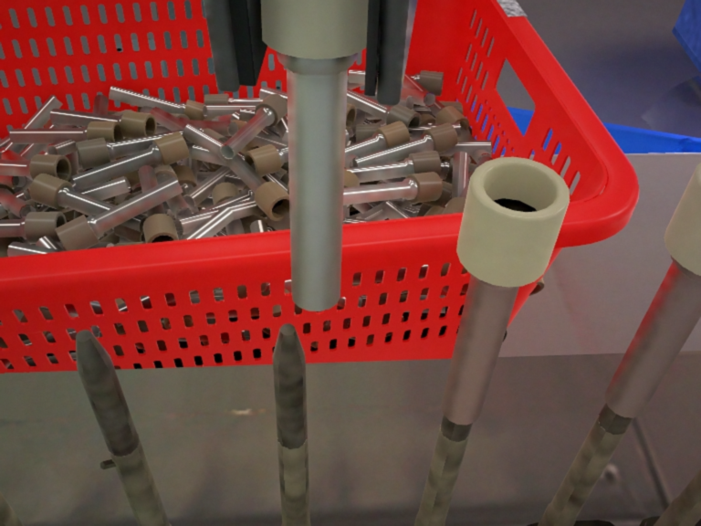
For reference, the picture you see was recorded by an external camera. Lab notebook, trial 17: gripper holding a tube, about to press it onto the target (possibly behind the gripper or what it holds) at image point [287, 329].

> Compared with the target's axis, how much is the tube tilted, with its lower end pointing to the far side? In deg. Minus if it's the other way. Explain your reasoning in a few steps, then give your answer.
If it were straight, the tube would be seen about 41° from end-on
It's seen about 49° from end-on
Its back end leans 49 - 41 = 8° to the far side, so its lower end points to the near side
=> -8
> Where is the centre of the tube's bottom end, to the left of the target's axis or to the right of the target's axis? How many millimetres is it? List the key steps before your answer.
Lower end at (315, 295), target at (287, 329)
Gap along the axis ≈ 9.7 mm
Pushed straight on, it lands at (315, 320)
Its miss has a component of 28.2 px right
Scale that way ≈ 3.89 px/mm
Offset = 28.2 / 3.89 = 7.2 mm
=> 7.2 mm right
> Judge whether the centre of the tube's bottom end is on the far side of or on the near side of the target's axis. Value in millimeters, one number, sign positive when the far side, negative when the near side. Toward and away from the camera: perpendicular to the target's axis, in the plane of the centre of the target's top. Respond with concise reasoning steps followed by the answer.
Lower end at (315, 295), target at (287, 329)
Gap along the axis ≈ 9.7 mm
Pushed straight on, it lands at (315, 320)
Its miss has a component of 8.6 px to the far side
Scale that way ≈ 3.02 px/mm
Offset = 8.6 / 3.02 = 2.8 mm
=> +2.8
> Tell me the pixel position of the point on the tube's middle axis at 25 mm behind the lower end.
(316, 212)
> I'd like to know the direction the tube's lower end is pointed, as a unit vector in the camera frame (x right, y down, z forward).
[-0.03, 0.79, 0.62]
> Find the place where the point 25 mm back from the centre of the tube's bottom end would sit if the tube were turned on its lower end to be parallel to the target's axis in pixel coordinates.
(316, 221)
